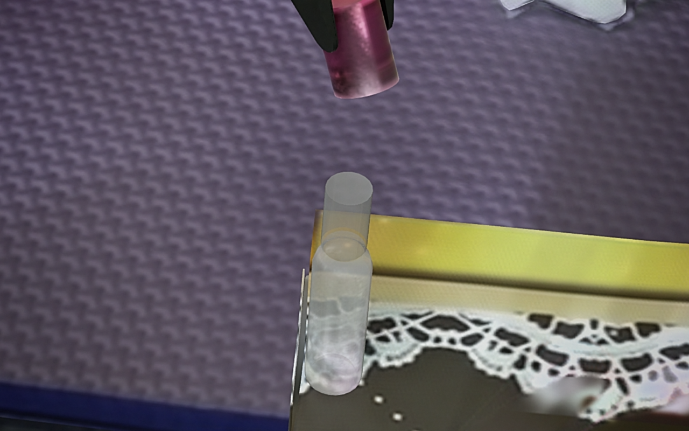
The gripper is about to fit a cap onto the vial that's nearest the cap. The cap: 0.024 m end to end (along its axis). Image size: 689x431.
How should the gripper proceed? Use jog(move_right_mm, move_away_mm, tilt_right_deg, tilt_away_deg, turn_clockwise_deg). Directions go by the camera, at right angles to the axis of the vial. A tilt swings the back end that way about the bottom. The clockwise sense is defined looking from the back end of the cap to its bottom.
jog(-2.0, -0.4, 19, -26, 0)
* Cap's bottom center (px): (366, 87)
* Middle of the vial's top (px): (349, 188)
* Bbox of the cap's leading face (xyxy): [334, 75, 398, 98]
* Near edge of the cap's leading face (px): (360, 97)
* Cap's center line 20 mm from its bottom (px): (348, 12)
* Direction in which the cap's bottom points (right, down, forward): [0.24, 0.92, 0.31]
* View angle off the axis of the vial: 45°
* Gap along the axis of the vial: 3.59 cm
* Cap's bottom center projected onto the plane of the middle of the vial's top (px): (356, 187)
